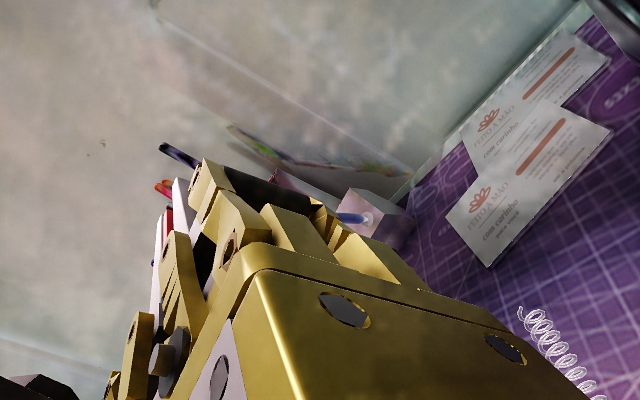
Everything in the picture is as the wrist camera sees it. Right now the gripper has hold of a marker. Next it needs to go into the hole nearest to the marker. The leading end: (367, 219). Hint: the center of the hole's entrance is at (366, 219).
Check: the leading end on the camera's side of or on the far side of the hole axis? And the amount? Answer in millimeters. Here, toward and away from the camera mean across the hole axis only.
camera's side, 1.6 mm

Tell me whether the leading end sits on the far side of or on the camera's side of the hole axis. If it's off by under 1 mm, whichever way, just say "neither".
camera's side

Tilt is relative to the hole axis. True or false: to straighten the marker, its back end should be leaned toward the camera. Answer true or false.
false

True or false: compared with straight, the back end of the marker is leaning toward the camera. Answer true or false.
true

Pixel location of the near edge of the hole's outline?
(373, 219)

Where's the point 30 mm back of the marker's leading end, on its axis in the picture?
(346, 218)

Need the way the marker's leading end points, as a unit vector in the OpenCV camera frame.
[0.53, 0.06, 0.85]

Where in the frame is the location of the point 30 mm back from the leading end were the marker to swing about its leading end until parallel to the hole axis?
(343, 218)

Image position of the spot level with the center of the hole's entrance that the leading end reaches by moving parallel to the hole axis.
(368, 219)
